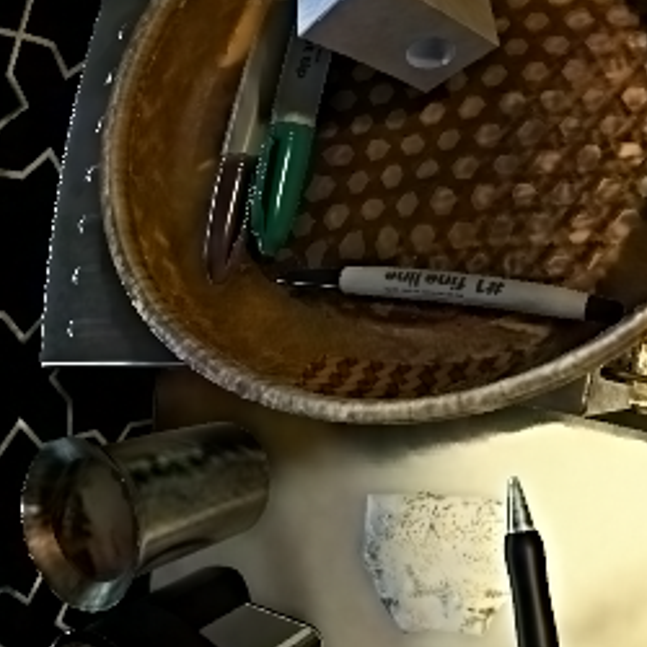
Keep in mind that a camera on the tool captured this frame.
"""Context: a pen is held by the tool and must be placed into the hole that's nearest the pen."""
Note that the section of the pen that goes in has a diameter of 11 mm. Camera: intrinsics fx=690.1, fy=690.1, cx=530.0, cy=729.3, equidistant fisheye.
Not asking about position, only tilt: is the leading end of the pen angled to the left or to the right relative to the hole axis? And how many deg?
0 degrees

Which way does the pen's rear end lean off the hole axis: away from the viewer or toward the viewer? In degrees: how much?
Away, 5 degrees

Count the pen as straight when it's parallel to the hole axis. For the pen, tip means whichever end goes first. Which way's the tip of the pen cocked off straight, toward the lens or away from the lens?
Toward

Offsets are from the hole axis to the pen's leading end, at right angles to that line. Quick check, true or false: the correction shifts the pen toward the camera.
True

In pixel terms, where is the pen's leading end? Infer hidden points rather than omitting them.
[512, 477]

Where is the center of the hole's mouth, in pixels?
[430, 53]

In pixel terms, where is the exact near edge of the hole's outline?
[428, 37]

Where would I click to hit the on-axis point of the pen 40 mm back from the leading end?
[535, 624]

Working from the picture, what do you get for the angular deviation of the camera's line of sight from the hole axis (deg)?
44 degrees

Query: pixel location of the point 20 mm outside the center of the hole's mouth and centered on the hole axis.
[436, 91]

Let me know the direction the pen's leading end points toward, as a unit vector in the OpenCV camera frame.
[-0.15, -0.95, -0.26]

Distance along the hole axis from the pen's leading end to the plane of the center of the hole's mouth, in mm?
154.0 mm

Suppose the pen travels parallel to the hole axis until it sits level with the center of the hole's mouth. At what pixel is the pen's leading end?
[446, 57]

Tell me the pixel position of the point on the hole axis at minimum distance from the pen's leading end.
[495, 477]
